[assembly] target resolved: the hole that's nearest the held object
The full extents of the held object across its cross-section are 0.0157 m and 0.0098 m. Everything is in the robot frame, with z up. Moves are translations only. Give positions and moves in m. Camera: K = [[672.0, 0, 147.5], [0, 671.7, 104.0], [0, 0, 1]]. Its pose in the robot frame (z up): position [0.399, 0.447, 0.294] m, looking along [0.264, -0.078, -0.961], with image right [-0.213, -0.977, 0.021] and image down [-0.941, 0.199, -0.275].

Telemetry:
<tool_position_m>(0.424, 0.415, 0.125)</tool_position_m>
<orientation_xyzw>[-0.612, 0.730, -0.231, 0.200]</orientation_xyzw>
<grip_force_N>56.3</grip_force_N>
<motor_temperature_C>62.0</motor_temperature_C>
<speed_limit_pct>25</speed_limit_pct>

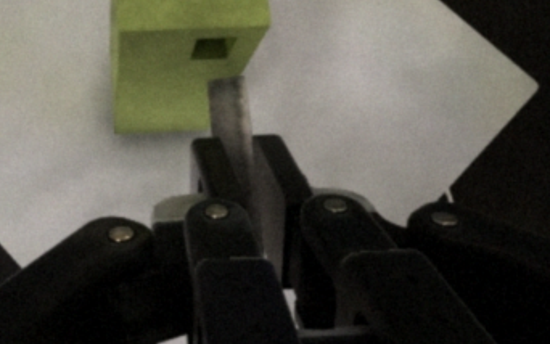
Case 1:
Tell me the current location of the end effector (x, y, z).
(0.424, 0.415, 0.125)
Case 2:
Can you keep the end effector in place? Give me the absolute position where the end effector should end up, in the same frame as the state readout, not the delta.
(0.424, 0.415, 0.125)
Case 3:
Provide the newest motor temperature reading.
62.0 C
